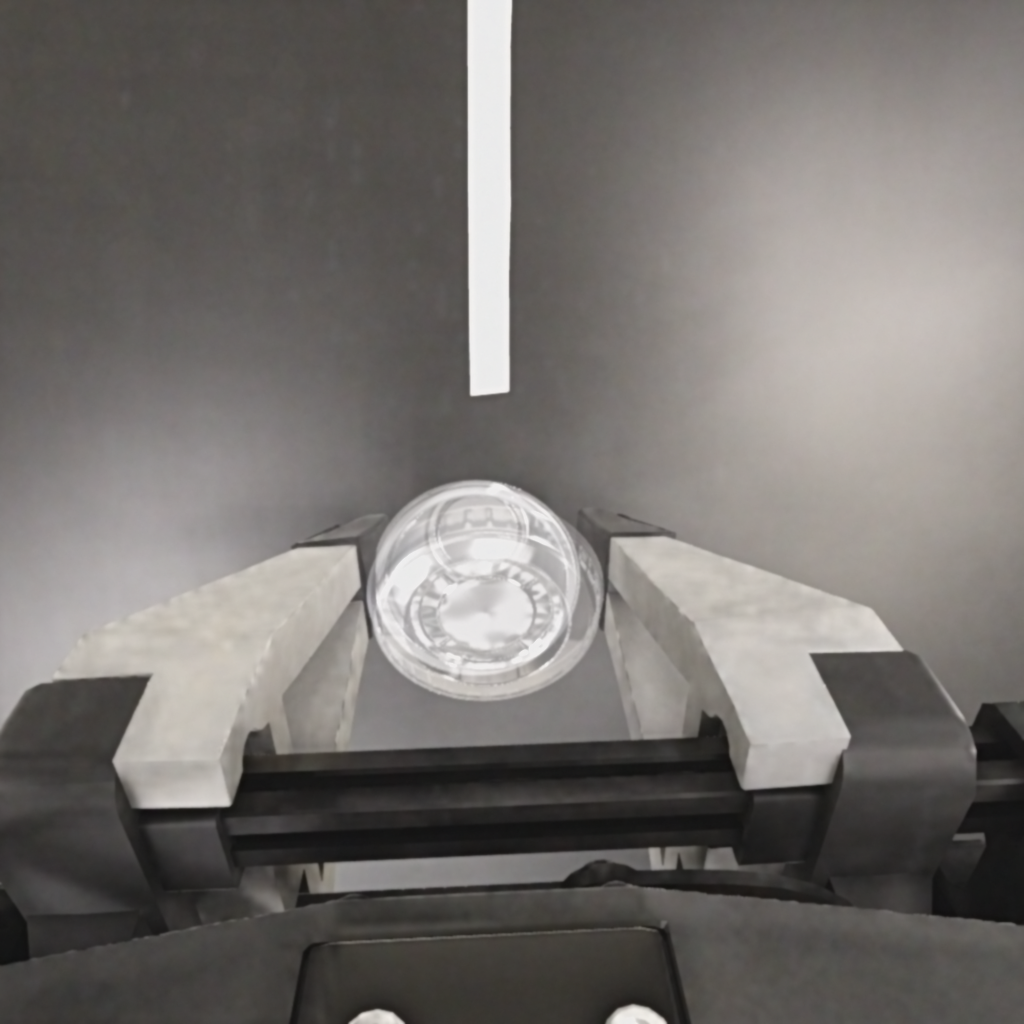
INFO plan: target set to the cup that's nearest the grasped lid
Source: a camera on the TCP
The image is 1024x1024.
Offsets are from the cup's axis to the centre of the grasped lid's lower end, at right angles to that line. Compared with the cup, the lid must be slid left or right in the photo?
Left
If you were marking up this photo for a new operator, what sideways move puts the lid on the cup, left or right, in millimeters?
Left, 2.1 mm
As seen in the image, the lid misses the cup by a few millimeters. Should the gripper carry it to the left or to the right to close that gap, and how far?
To the left, 2.1 mm
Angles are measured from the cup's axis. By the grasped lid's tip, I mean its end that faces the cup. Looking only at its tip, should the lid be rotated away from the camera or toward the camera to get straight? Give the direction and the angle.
Away from the camera, 16.7°
